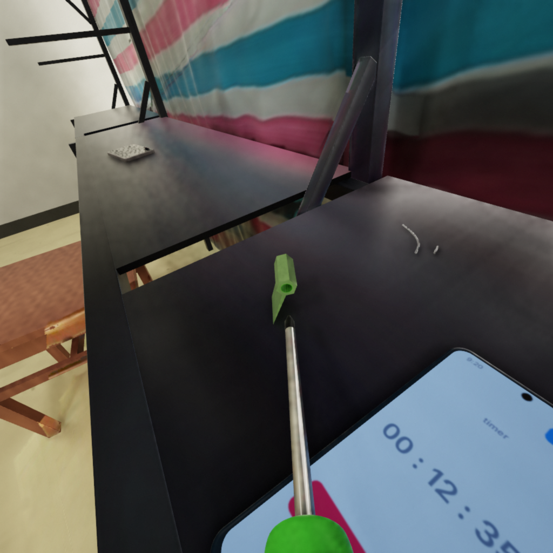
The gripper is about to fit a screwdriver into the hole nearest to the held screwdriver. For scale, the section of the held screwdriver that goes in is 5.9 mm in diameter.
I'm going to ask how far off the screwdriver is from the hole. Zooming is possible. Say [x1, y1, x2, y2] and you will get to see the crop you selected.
[250, 230, 350, 330]
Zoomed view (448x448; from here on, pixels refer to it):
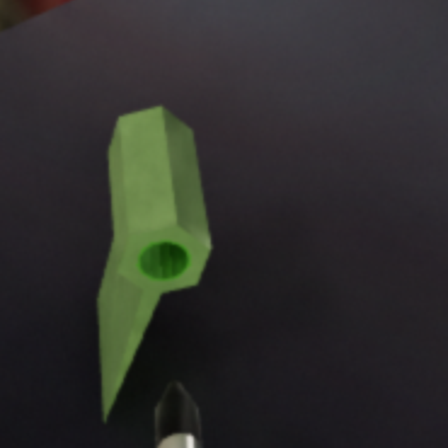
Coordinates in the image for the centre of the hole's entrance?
(163, 261)
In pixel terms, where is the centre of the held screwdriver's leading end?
(174, 385)
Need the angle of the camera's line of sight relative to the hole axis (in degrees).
42.1
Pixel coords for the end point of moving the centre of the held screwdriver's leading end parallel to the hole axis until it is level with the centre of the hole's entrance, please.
(163, 288)
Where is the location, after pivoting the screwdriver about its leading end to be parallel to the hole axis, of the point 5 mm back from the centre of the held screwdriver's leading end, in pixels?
(177, 412)
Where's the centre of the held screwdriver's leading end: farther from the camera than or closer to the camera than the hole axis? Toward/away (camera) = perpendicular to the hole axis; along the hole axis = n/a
Farther
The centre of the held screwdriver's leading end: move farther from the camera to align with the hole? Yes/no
No
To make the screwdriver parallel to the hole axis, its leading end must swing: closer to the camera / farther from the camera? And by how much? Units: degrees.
15.4° closer
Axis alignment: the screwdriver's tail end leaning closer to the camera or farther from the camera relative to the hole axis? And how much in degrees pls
15.4° closer
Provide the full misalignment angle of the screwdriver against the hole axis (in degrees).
15.4
